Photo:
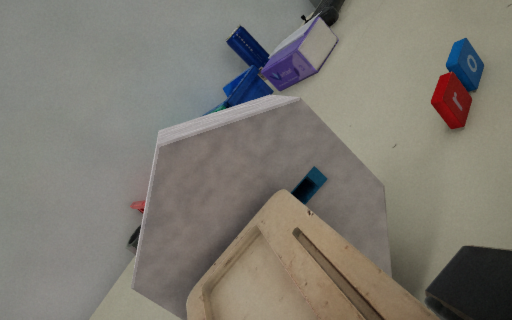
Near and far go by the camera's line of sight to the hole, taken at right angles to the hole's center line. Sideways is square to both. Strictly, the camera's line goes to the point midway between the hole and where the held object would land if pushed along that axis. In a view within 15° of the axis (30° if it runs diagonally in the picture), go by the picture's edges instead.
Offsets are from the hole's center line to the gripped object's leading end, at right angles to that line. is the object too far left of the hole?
yes
